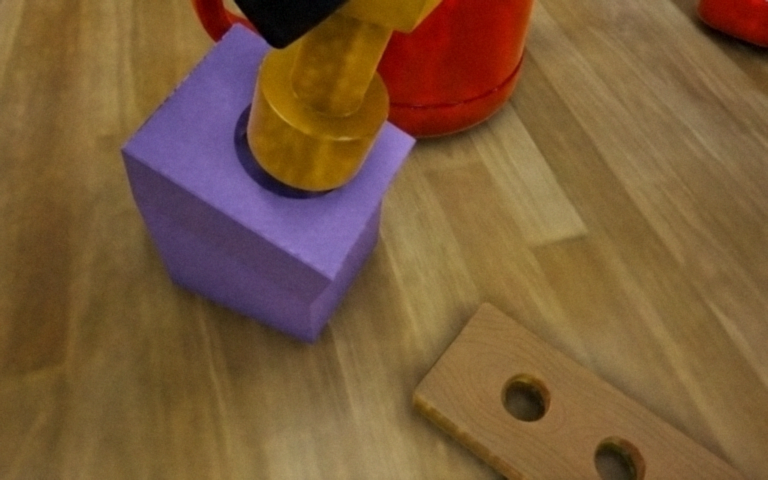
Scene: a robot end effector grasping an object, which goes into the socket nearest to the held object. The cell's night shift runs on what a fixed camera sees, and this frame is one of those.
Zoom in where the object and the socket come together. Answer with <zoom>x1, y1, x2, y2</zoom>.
<zoom>150, 0, 520, 370</zoom>
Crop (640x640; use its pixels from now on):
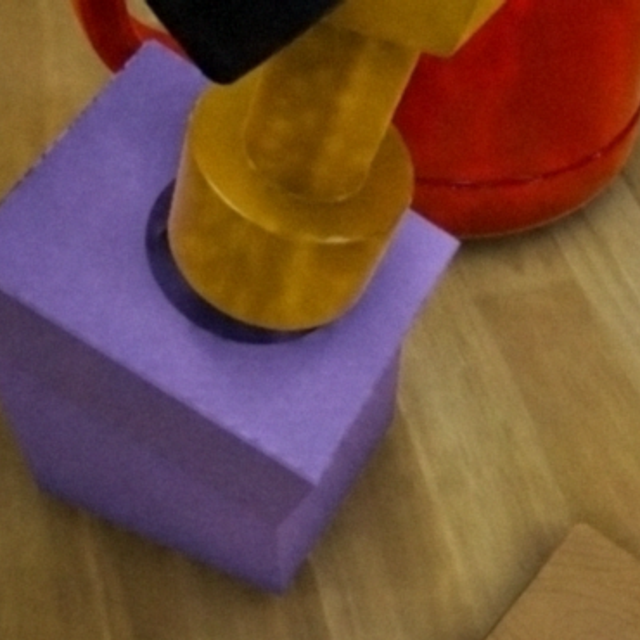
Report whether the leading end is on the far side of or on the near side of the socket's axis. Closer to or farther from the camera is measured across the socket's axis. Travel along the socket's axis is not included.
near side
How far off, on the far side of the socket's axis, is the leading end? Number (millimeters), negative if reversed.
-2.0
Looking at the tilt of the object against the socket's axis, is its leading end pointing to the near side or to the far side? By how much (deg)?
9° to the near side
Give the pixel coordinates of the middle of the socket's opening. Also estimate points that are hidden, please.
[252, 248]
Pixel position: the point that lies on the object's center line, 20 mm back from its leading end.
[306, 147]
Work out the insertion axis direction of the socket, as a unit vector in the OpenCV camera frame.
[-0.31, 0.31, 0.90]
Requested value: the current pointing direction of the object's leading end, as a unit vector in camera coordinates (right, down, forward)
[-0.33, 0.45, 0.83]
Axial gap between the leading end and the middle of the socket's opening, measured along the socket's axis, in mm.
6.4 mm
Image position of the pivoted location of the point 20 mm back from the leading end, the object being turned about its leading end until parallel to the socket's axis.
[301, 168]
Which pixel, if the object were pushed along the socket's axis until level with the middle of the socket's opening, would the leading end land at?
[263, 265]
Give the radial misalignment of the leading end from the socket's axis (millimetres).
3.1
